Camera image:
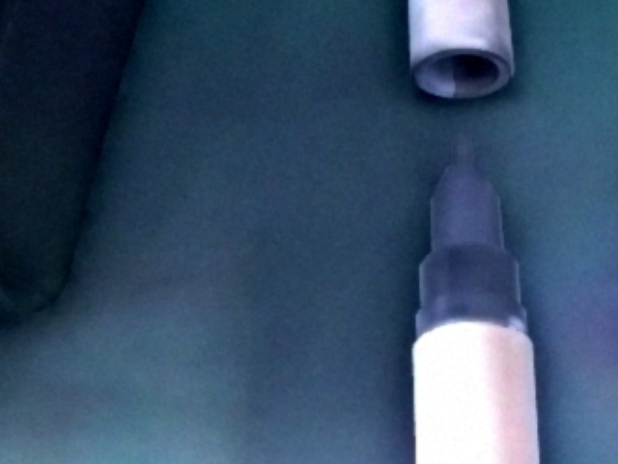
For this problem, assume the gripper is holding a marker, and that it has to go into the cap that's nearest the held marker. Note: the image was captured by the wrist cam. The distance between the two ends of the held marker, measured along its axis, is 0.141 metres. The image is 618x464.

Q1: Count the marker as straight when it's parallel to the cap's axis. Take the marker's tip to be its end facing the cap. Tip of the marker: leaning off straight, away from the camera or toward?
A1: Away
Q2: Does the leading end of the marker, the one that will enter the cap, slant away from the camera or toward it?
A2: away
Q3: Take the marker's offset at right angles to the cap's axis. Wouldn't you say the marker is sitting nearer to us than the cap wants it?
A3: Yes
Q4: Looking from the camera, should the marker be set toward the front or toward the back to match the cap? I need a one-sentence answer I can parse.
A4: It should be set toward the back.
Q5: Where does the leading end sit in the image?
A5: [461, 133]
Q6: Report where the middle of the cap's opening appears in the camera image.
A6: [462, 73]
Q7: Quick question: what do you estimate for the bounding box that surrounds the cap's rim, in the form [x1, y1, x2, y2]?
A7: [424, 54, 499, 92]
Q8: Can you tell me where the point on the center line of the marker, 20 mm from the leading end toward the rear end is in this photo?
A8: [467, 252]
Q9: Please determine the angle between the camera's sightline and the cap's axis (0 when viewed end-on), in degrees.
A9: 57
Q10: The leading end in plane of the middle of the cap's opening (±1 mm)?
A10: no
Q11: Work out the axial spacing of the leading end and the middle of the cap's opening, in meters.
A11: 0.0119
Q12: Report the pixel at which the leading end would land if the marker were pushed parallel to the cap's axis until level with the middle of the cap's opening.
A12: [457, 67]
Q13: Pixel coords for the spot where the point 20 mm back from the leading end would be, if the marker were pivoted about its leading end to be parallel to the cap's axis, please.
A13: [467, 255]
